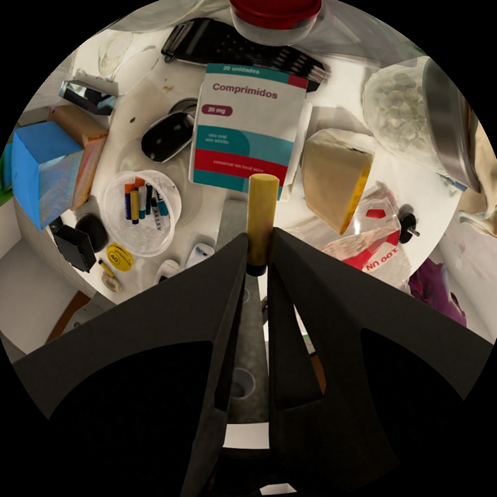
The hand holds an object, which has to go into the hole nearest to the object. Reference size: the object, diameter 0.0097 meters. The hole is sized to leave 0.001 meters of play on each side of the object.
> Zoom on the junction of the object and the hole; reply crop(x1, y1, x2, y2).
crop(180, 180, 340, 340)
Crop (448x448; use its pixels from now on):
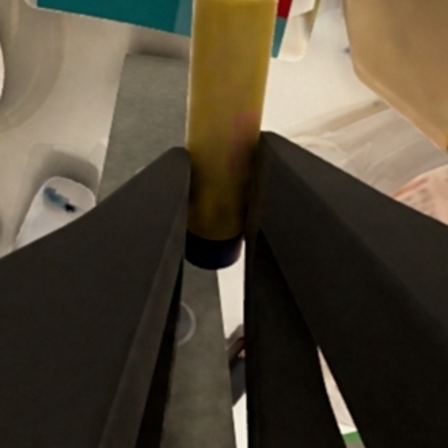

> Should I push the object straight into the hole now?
No. Tilt the object's back end 5 degrees to the right, pivoting on its leading end. Move the object 6.2 mm to the left. Then push it straight in.

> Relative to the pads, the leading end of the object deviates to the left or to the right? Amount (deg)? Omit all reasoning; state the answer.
0 degrees
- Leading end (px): [210, 256]
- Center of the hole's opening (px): [159, 319]
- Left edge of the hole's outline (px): [128, 312]
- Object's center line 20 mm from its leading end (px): [221, 150]
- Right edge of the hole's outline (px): [191, 326]
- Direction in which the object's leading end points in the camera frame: [-0.05, 0.80, 0.60]
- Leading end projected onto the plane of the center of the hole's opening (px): [192, 328]
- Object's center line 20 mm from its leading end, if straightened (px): [235, 149]
